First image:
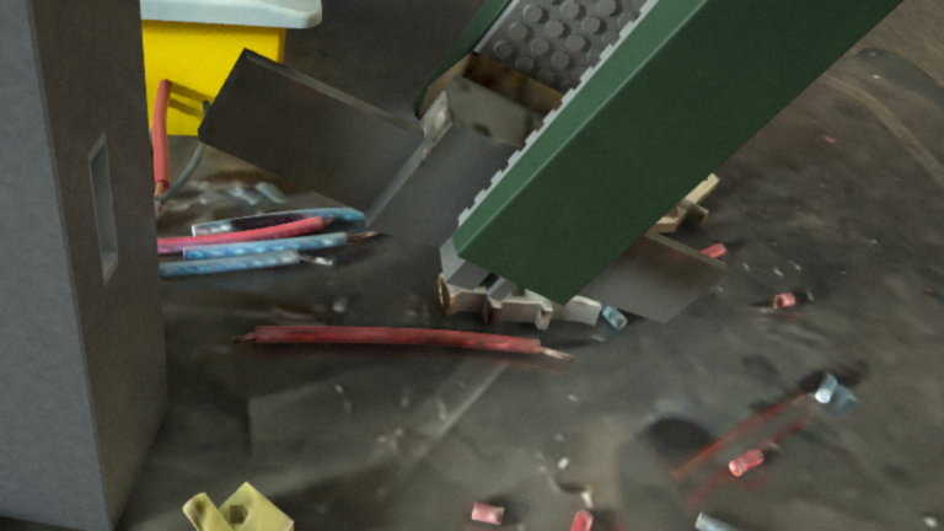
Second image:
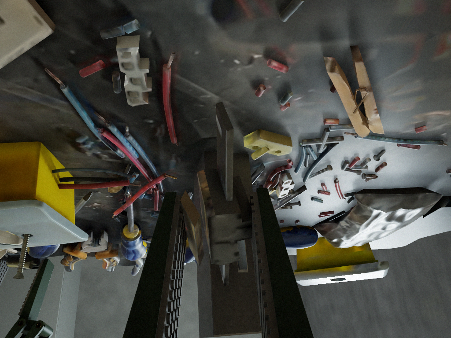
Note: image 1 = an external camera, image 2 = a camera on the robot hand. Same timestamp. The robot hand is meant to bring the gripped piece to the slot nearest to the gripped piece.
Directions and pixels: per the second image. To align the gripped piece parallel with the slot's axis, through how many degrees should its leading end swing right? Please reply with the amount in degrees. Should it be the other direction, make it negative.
-15
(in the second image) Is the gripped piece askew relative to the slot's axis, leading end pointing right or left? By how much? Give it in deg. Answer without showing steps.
Right, 15°
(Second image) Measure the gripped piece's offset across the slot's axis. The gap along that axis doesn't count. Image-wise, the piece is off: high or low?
Low
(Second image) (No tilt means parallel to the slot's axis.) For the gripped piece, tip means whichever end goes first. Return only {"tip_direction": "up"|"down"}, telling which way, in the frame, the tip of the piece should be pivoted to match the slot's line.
{"tip_direction": "up"}
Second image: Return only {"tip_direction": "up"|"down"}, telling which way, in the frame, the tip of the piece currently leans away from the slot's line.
{"tip_direction": "down"}
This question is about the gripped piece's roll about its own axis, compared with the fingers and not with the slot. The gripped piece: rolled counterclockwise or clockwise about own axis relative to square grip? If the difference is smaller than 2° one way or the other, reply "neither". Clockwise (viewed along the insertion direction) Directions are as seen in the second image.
Counterclockwise
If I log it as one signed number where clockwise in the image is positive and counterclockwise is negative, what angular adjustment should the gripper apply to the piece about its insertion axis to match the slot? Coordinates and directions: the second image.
5°
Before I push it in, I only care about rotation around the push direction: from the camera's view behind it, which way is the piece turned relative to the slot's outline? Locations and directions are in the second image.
Counterclockwise
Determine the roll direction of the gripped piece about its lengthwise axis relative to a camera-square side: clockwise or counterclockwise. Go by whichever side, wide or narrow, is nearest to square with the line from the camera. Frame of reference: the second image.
Counterclockwise
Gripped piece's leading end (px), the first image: (218, 95)
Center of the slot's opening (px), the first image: (104, 212)
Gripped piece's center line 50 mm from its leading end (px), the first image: (490, 206)
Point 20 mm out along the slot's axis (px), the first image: (239, 237)
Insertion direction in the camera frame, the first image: [-0.98, -0.18, -0.04]
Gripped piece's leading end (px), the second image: (222, 270)
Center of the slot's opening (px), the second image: (241, 251)
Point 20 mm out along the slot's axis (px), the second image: (252, 242)
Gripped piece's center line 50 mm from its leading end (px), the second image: (221, 207)
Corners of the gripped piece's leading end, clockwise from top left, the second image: (216, 256), (221, 255), (228, 285), (224, 286)
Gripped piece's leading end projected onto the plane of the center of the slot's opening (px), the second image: (216, 274)
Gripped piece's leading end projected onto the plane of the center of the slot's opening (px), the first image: (136, 79)
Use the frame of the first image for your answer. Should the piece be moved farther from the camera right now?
No
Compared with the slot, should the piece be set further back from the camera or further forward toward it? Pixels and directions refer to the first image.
Further forward
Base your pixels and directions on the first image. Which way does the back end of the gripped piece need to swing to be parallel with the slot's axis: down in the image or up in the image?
Up
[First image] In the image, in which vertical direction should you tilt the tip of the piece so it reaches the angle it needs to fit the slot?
Down
